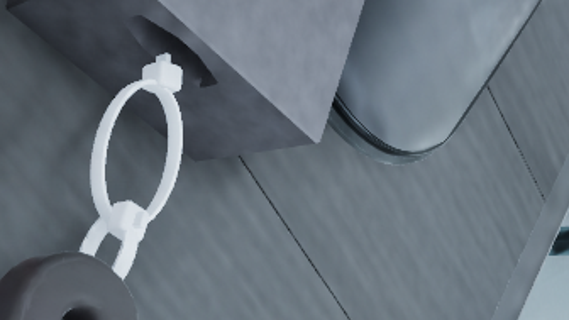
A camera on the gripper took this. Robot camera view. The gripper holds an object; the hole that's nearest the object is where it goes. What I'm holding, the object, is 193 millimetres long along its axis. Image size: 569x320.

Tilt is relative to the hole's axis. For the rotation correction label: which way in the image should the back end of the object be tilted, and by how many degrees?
Left, 1.6°
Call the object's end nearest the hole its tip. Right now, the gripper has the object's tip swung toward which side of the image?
Left
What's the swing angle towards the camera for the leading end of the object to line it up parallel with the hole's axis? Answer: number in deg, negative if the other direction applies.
1.7
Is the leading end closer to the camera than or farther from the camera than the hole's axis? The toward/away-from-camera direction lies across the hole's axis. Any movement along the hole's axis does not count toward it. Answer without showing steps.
farther
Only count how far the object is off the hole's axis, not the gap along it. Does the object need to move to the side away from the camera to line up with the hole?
No
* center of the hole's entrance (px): [171, 52]
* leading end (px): [168, 59]
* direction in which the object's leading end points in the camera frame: [0.31, -0.90, 0.30]
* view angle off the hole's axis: 59.7 deg
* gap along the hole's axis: 0 mm
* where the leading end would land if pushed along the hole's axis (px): [169, 58]
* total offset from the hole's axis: 2 mm
